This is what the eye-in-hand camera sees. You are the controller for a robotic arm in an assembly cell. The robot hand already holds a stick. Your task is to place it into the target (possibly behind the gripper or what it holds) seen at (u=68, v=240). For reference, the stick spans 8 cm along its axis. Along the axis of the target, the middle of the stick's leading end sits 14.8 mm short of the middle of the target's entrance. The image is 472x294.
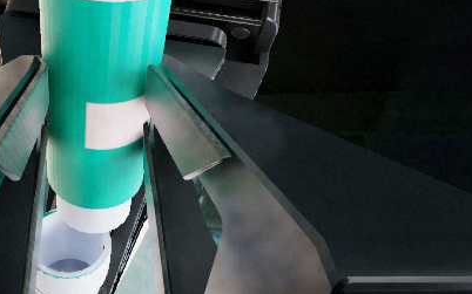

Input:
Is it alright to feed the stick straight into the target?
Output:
No. Shift the stick 6.8 mm left and 2.0 mm to the near side. Then push it straight in.

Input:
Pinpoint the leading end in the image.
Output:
(93, 203)

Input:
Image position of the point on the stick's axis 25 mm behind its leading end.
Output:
(97, 136)

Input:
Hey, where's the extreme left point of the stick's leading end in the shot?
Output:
(56, 202)

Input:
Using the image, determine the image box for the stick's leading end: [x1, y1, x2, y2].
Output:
[56, 176, 130, 233]

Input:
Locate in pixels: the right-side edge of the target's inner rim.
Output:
(105, 240)

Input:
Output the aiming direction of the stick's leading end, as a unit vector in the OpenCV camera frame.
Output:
[-0.06, 0.70, 0.72]

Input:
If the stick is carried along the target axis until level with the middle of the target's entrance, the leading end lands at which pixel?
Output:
(92, 234)
